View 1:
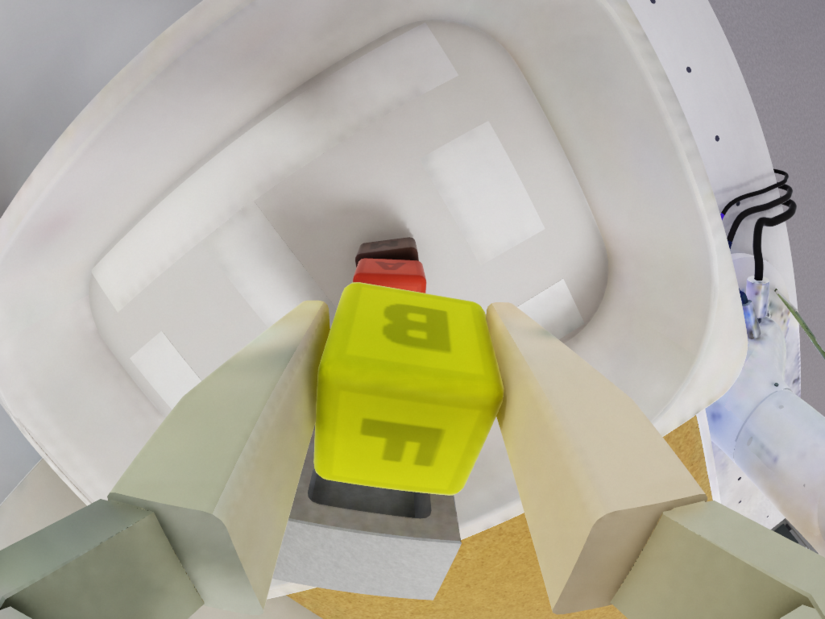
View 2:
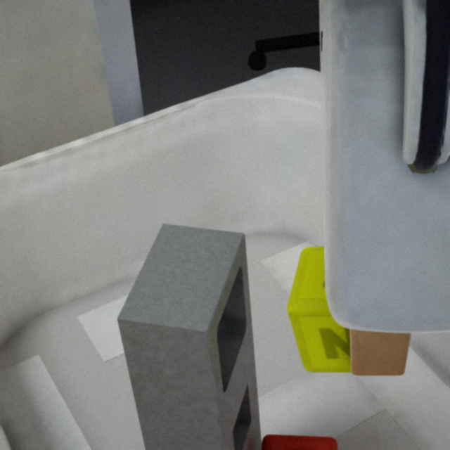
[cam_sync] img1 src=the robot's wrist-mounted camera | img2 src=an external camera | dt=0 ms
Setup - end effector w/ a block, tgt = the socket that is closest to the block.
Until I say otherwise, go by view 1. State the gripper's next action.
Swing the block's tail end 10.6° farther from the camera, pivoting on its leading end. Shift the block 3 mm left and 17 mm farther from the camera. Then push it straight in.
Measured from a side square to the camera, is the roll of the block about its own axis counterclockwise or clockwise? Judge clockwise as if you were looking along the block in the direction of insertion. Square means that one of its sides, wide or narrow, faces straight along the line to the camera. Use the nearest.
Counterclockwise
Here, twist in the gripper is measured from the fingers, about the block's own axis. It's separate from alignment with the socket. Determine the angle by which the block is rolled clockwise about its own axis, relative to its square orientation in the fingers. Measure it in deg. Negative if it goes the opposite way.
1.4
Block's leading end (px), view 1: [391, 438]
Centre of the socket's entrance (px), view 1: [372, 470]
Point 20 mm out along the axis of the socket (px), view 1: [382, 421]
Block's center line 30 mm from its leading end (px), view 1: [412, 343]
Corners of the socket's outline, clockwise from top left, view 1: [323, 426], [425, 443], [432, 519], [305, 501]
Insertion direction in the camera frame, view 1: [-0.21, 0.92, 0.34]
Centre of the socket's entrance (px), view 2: [232, 329]
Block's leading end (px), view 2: [301, 309]
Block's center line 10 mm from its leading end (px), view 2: [328, 308]
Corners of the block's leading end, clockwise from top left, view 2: [300, 245], [317, 310], [303, 373], [283, 308]
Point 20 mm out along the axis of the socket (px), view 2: [283, 336]
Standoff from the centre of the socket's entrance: 28 mm
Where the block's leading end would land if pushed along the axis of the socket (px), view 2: [228, 299]
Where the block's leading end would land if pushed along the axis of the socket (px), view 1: [373, 510]
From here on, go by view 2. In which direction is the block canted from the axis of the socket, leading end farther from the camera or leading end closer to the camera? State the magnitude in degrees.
Farther, 6.6°
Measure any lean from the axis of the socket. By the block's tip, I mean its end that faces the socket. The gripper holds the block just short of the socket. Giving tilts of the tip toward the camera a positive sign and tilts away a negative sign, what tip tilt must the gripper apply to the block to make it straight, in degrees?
+6.6°
